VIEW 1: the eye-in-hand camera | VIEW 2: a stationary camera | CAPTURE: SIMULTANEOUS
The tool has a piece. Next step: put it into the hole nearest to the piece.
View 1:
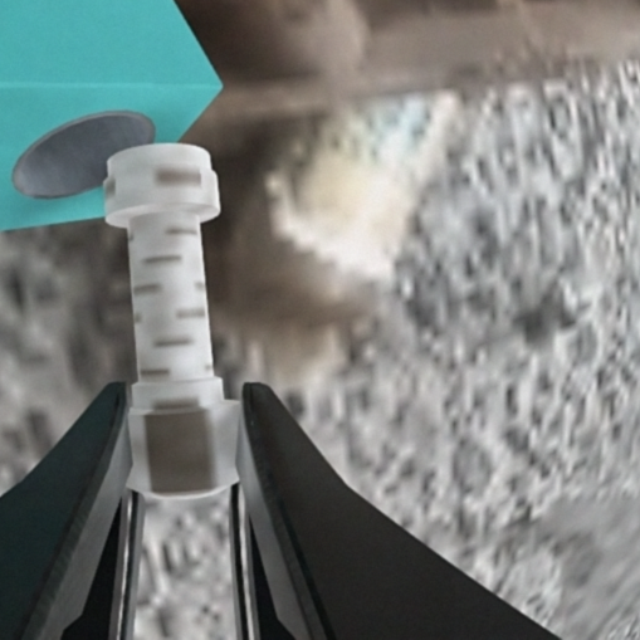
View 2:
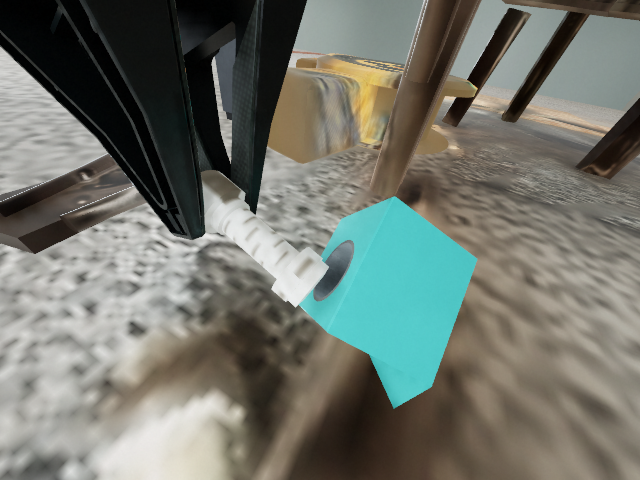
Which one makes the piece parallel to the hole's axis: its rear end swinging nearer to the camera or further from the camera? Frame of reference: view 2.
nearer

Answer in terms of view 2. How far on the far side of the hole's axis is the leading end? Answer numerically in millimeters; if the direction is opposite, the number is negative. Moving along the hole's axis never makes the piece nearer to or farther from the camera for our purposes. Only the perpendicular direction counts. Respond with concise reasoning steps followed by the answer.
View 2: leading end at (313, 287), hole at (332, 269)
View 1: leading end at (158, 158), hole at (85, 158)
Let g be the gap along the axis, d the offset away from view 2's camera, and s the offset downward in view 2
s ≈ 8.8 mm
In view 2 it looks 2.2 mm out along the axis: 0.94 g + 0.34 d - 0.02 s = 2.2
In view 1 it looks 11.2 mm across the axis (right is positive): -0.66 d + 0.75 s = 11.2
Solving: g = 5.0 mm, d = -7.0 mm
=> -7.0

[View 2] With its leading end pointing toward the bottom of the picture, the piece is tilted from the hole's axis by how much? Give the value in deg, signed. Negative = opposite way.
+10
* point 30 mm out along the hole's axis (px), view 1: (156, 322)
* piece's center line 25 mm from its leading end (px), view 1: (170, 309)
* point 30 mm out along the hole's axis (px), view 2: (261, 226)
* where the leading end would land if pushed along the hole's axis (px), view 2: (326, 294)
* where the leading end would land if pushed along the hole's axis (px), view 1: (146, 134)

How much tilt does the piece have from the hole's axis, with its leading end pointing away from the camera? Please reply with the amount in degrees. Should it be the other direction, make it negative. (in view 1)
-6

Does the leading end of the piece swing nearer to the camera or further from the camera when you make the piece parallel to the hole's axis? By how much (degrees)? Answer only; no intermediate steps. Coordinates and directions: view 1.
6° further
